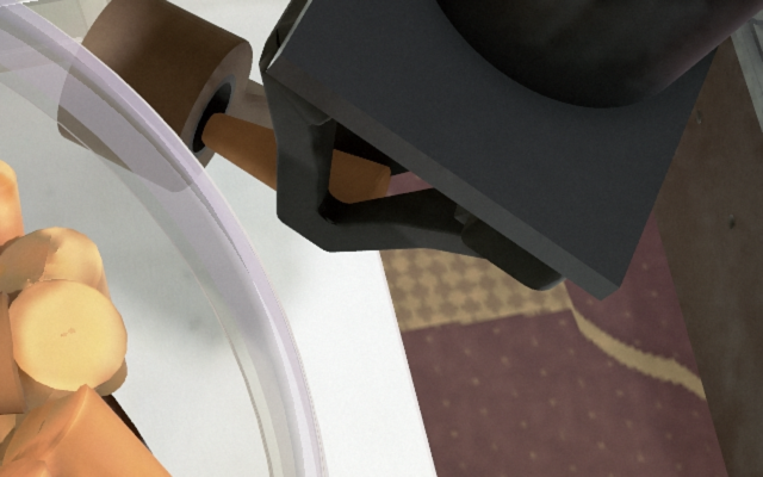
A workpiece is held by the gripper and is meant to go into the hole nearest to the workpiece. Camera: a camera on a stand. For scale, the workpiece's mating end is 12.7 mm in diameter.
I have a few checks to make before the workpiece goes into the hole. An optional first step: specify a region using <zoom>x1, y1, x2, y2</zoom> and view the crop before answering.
<zoom>130, 10, 420, 300</zoom>
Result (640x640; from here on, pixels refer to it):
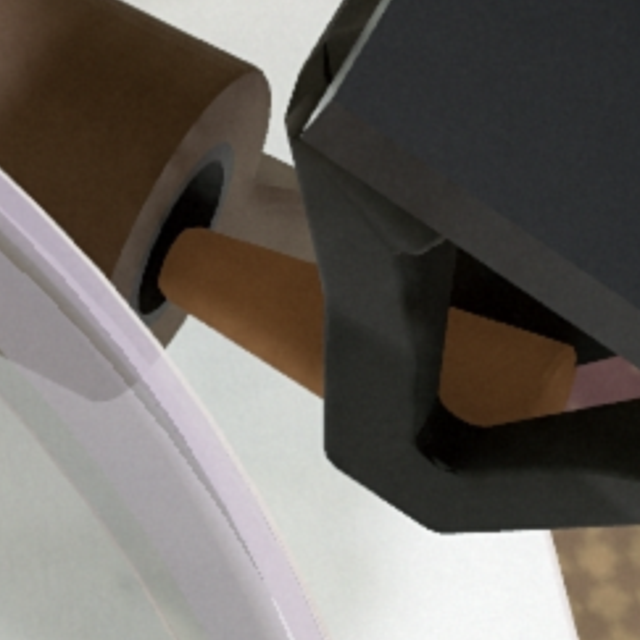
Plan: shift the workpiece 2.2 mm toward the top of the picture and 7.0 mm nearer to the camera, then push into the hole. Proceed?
Not yet. That move goes the wrong way. Shift the workpiece 2.2 mm toward the top of the picture and 7.0 mm further from the camera. Then guide it straight in.
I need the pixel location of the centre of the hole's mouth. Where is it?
(181,237)
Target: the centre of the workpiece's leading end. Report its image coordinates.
(172,258)
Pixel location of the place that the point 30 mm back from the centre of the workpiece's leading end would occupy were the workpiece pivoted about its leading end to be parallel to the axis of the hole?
(444,394)
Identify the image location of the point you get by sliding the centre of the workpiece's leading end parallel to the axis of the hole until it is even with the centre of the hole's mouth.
(155,249)
